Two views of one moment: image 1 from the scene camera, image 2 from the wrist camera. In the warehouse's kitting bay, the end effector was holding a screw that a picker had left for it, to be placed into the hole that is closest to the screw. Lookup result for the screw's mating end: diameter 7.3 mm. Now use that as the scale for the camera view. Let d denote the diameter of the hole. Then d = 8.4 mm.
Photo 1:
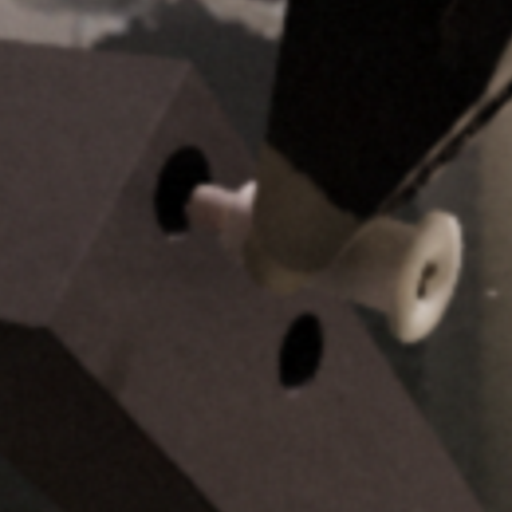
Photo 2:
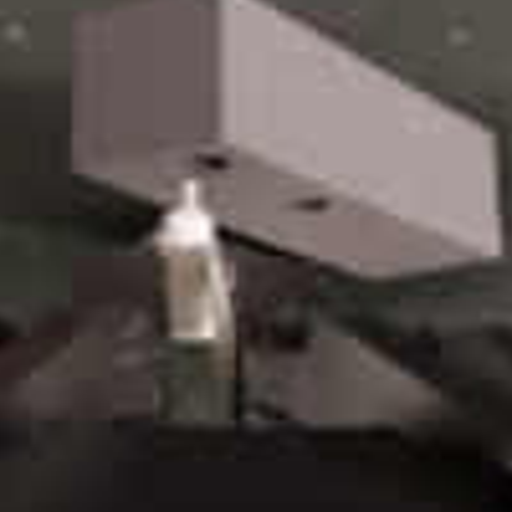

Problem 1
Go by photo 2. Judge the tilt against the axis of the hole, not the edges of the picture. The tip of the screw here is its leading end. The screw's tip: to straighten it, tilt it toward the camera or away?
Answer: Away, by 9°.
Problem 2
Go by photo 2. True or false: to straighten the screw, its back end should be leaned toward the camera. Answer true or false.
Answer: true
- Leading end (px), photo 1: x=195, y=203
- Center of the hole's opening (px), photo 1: x=183, y=192
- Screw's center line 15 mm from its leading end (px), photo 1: x=343, y=251
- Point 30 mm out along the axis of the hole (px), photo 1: x=487, y=239
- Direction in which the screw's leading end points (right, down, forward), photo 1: [-0.90, -0.25, 0.35]
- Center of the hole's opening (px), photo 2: x=200, y=163
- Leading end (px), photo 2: x=186, y=180
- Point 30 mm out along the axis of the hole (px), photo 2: x=199, y=361
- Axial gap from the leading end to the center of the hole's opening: 3 mm
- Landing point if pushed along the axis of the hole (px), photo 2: x=186, y=163
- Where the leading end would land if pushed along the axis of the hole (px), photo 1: x=169, y=199
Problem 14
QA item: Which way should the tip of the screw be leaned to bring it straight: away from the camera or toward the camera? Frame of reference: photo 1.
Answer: The tip should be leaned 4° away from the camera.
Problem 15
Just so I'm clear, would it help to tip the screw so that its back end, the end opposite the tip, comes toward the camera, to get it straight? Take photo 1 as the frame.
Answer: Yes
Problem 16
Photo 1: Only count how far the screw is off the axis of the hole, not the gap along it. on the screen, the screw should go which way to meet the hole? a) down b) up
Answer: b
